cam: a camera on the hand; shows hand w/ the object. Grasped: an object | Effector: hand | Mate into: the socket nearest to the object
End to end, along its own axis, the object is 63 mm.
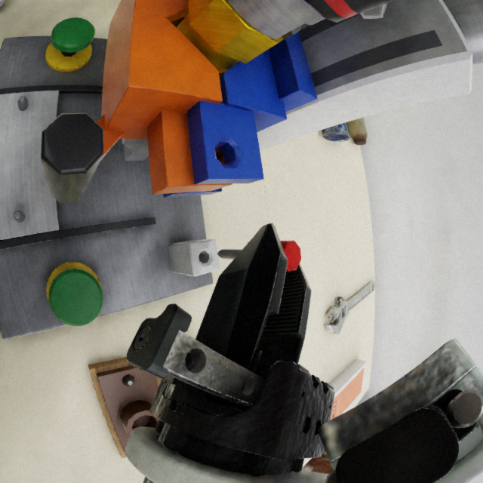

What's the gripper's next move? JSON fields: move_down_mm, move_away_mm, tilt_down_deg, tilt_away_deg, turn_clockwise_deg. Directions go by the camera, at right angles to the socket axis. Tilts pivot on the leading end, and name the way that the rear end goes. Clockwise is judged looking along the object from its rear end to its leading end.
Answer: {"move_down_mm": 2.9, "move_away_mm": 0.7, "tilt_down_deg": 0, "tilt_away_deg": 1, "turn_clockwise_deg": 0}
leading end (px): (218, 253)
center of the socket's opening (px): (205, 257)
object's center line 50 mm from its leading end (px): (273, 255)
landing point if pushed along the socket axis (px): (204, 253)
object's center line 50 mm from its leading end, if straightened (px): (274, 255)
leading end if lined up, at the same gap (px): (219, 258)
